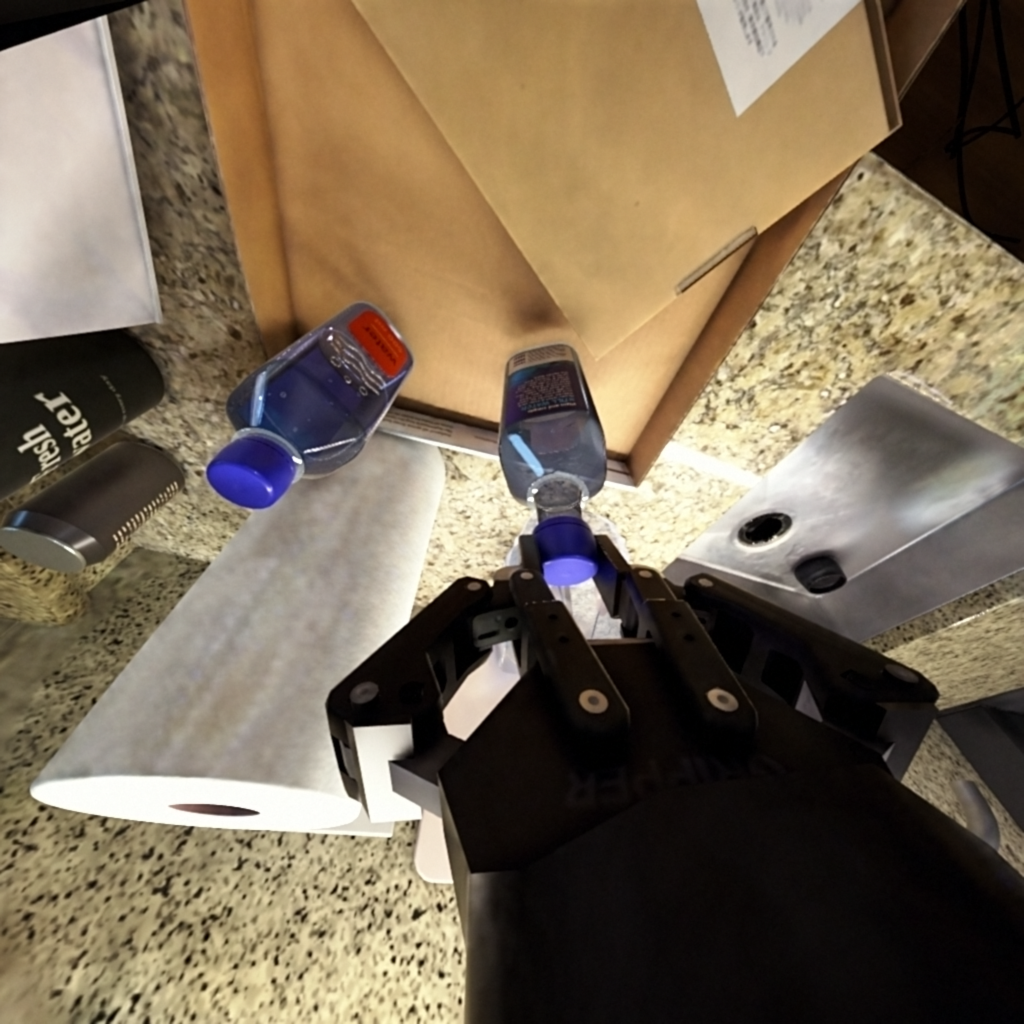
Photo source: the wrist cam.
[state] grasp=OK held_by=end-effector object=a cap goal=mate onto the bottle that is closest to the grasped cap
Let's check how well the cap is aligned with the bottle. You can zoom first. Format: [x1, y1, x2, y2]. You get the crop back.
[500, 470, 620, 590]
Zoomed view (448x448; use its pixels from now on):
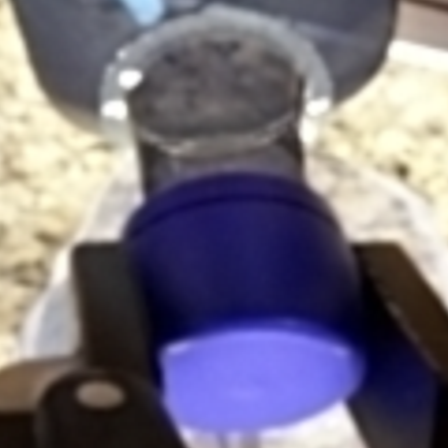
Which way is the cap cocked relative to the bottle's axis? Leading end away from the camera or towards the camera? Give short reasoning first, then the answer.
Leading end at x=227, y=236
20 mm back along its center line: x=244, y=372
If it were straight, that would be at x=241, y=358
The difference has a component of 15.9 px away from the camera
At about 5.2 px/mm, that's 15.9 / 5.2 = 3.1 mm
Its back end leans asin(3.1 / 20) = 9° that way, so its leading end points towards the camera
=> towards
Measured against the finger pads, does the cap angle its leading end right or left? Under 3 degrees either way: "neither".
neither
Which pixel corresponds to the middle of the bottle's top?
x=225, y=199
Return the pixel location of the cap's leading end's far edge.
x=234, y=296
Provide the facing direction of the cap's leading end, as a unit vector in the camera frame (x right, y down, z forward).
[-0.01, -0.78, 0.62]
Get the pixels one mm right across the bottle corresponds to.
7.6
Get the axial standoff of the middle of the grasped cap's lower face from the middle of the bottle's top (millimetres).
6.9
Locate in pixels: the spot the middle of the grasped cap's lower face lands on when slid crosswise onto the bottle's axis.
x=229, y=237
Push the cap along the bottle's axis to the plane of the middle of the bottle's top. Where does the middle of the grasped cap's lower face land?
x=223, y=198
